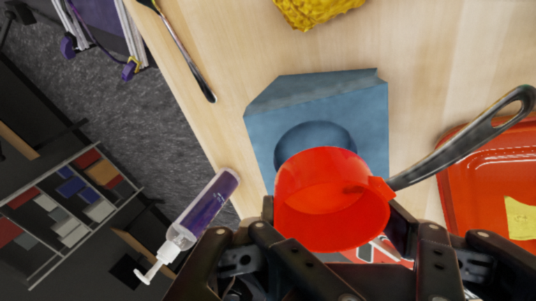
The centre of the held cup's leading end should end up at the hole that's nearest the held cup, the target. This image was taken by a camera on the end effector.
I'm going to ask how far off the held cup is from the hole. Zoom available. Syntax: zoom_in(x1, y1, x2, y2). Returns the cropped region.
zoom_in(250, 110, 410, 270)
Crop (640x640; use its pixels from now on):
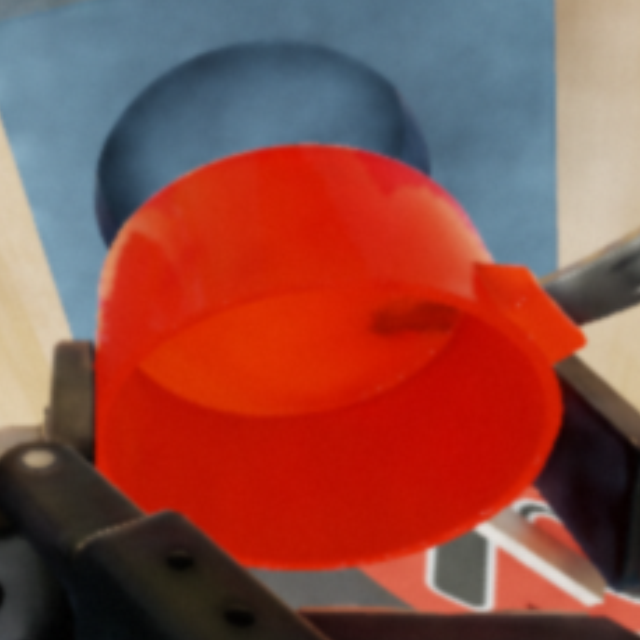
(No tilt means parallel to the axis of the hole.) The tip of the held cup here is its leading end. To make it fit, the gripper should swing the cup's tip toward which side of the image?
Left
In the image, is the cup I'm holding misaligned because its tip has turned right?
Yes
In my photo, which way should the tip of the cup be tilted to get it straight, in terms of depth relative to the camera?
Away from the camera
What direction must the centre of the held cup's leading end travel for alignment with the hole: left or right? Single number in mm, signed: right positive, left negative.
0
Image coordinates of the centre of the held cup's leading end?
x=285, y=291
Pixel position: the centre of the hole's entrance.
x=259, y=195
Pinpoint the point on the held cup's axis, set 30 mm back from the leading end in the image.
x=312, y=419
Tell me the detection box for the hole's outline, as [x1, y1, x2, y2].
[93, 40, 429, 326]
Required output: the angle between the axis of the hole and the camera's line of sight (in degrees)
32°
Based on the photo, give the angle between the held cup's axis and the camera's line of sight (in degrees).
45°
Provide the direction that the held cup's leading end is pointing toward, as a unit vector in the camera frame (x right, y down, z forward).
[0.04, -0.59, 0.81]
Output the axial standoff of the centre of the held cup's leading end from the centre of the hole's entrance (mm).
37 mm
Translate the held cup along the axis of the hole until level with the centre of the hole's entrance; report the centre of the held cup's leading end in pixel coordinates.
x=257, y=192
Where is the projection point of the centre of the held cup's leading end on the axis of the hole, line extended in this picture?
x=287, y=294
